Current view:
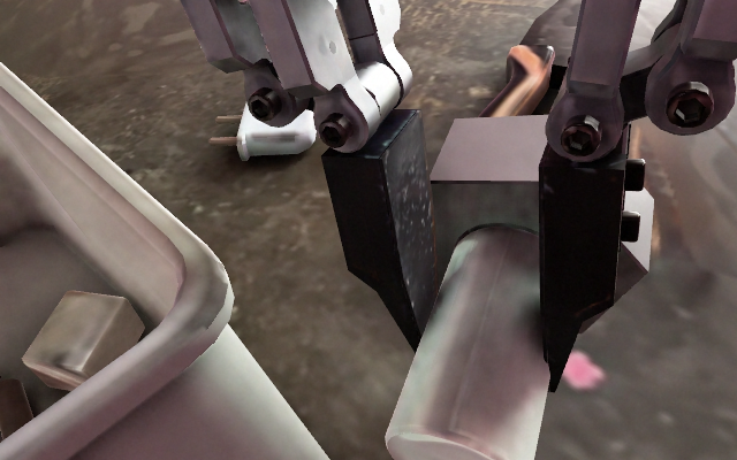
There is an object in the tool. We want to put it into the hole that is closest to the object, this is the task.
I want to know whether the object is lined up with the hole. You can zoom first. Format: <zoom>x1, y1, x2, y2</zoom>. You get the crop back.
<zoom>310, 70, 700, 460</zoom>
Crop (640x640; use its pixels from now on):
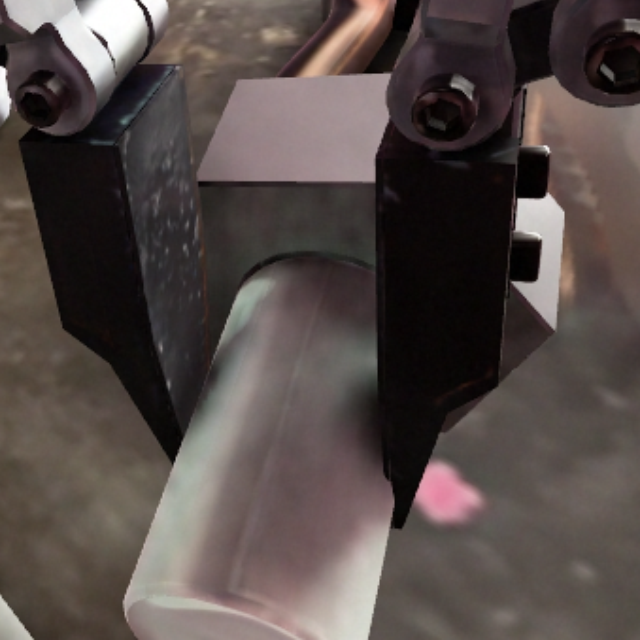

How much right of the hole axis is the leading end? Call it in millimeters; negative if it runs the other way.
0.1

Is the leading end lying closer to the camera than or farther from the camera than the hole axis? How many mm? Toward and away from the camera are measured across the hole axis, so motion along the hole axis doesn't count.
closer, 1.5 mm

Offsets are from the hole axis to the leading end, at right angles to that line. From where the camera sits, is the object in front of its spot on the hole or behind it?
in front

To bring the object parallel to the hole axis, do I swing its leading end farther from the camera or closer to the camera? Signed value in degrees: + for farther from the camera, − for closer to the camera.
0

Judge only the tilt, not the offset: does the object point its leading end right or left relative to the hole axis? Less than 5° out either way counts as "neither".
neither

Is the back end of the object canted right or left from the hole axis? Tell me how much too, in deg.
0°

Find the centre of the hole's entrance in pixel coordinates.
[328, 318]

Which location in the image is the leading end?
[328, 319]

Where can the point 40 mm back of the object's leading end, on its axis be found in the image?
[259, 563]

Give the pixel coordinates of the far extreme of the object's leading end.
[314, 372]

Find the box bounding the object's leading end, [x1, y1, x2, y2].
[237, 252, 427, 379]

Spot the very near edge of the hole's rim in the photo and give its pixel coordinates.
[345, 255]

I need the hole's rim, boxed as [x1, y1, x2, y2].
[235, 250, 428, 378]

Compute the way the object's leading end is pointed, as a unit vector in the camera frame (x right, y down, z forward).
[0.36, -0.71, 0.61]

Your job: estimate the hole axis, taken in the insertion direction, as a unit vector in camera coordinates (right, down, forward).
[0.35, -0.71, 0.61]

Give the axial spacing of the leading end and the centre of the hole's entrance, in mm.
1.4 mm

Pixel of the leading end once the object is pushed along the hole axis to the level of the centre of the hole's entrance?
[330, 312]

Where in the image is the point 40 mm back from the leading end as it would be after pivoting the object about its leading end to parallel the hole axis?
[262, 564]

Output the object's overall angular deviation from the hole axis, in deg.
0°
